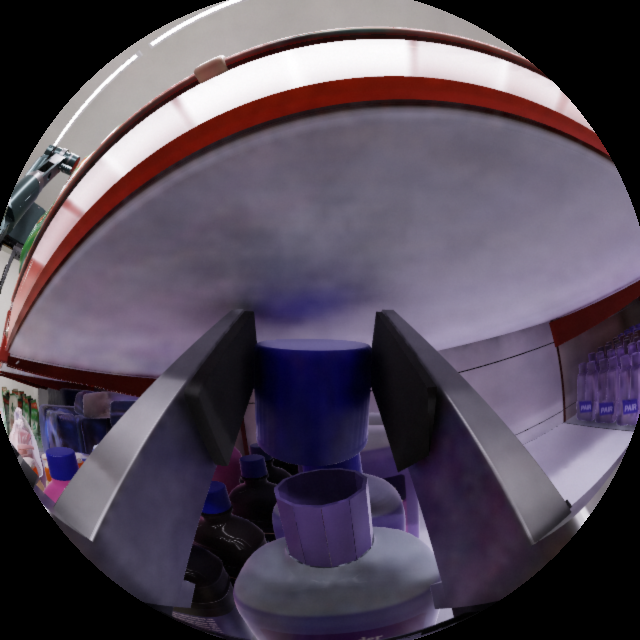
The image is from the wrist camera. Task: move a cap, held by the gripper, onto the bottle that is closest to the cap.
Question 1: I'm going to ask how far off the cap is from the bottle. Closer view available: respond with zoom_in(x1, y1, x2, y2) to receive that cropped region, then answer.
zoom_in(180, 260, 460, 540)
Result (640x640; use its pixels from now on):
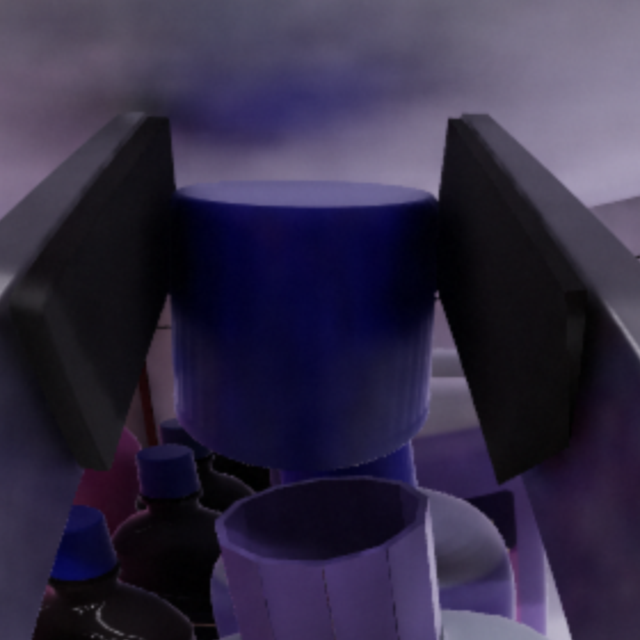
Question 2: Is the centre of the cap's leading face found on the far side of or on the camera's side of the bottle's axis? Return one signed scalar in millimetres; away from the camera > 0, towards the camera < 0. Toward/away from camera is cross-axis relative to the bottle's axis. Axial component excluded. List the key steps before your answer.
Lower end at (301, 399), bottle at (320, 514)
Gap along the axis ≈ 19.0 mm
Pushed straight on, it lands at (317, 506)
Its miss has a component of 8.0 px away from the camera
Scale that way ≈ 2.48 px/mm
Offset = 8.0 / 2.48 = 3.2 mm
=> +3.2
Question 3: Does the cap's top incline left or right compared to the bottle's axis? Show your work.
Lower end at (301, 399)
30 mm back along its center line: (303, 211)
If it were straight, that would be at (277, 212)
The difference has a component of 24.9 px right
At about 6.64 px/mm, that's 24.9 / 6.64 = 3.8 mm
Its top leans asin(3.8 / 30) = 7° that way, so its lower end points left
=> Right
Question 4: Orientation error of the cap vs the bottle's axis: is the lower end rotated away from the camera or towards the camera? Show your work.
If it were straight, the cap would be seen about 77° from end-on
It's seen about 62° from end-on
Its top leans 77 - 62 = 15° towards the camera, so its lower end points away from the camera
=> Away
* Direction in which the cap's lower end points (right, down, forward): [-0.02, 1.00, 0.00]
